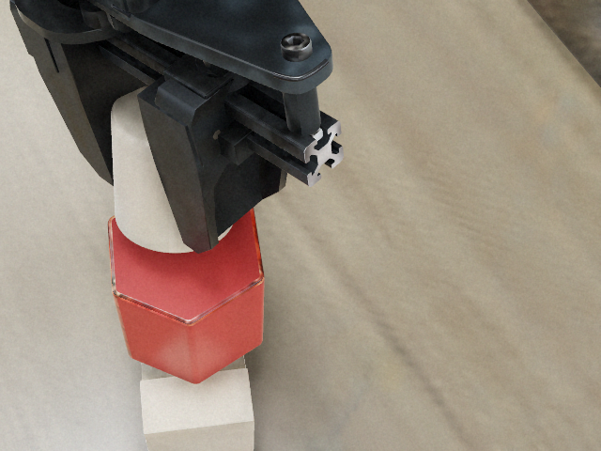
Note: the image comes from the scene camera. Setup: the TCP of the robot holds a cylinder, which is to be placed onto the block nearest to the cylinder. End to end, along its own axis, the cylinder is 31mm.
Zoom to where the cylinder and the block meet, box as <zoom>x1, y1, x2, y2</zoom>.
<zoom>10, 110, 280, 380</zoom>
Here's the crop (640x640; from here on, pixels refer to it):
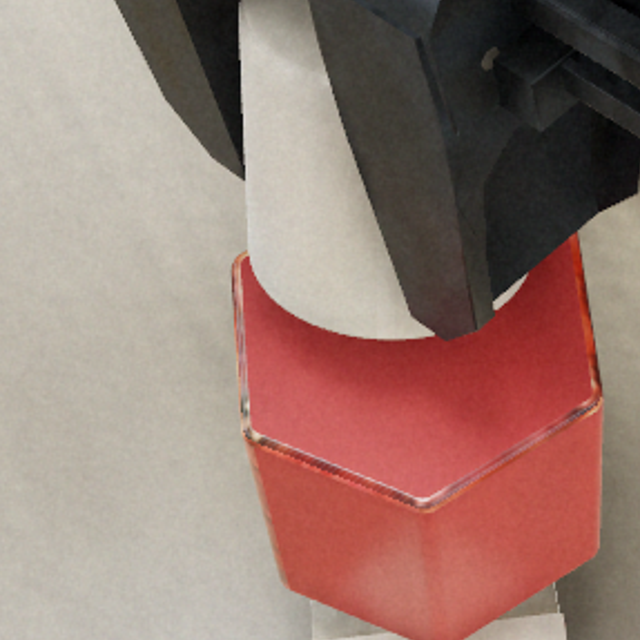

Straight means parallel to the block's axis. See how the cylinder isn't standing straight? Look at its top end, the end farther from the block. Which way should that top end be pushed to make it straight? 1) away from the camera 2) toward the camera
2

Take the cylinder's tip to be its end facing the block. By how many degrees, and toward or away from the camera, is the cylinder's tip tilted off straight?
21 degrees, toward the camera.

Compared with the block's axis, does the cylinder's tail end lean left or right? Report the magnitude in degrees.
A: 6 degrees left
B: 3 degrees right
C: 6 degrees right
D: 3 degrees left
C

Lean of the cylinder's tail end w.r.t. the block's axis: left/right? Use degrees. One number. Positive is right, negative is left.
6

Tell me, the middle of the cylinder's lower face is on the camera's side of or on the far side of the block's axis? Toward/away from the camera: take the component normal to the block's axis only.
far side

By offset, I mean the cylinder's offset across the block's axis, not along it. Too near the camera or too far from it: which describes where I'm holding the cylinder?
Too far from it.

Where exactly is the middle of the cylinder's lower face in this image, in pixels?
(391, 251)

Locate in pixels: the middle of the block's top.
(415, 327)

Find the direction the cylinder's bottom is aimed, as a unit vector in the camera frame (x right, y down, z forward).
[-0.08, 0.77, 0.63]

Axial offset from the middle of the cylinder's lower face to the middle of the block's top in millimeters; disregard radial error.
6.9 mm

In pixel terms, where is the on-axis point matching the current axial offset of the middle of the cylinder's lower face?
(411, 295)

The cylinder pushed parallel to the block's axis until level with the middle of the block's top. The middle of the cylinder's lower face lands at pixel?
(395, 283)
